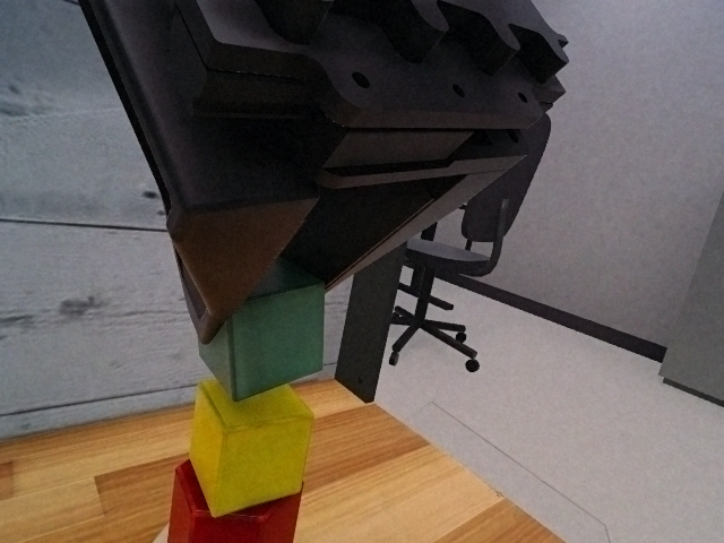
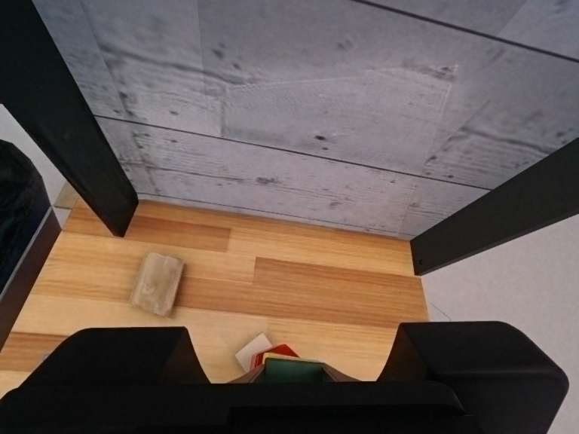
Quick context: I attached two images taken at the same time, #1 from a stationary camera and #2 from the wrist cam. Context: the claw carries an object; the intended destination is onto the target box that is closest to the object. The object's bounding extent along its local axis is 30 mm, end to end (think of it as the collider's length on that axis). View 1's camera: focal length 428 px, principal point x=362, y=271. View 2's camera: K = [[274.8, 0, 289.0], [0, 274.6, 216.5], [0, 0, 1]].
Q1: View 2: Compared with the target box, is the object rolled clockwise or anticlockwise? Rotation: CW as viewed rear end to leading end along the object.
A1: anticlockwise
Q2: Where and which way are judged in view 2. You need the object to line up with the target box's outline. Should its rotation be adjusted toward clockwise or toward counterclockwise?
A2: It should be adjusted toward clockwise.
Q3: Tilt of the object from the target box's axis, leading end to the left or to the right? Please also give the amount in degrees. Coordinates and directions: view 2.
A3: 11.8° right
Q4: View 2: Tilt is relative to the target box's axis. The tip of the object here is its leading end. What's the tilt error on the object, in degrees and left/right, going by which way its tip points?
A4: 11.8° right
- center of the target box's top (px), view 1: x=256, y=396
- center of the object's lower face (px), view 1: x=260, y=363
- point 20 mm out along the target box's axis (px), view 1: x=264, y=337
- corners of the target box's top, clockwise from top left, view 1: x=198, y=379, x=279, y=370, x=316, y=413, x=224, y=429
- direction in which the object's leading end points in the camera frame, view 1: [-0.05, 0.93, 0.36]
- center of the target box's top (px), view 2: x=288, y=383
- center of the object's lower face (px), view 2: x=292, y=386
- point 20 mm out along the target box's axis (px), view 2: x=295, y=387
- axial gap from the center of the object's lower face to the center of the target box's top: 11 mm
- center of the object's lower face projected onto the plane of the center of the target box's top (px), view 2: x=288, y=384
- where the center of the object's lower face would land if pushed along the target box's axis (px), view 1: x=255, y=396
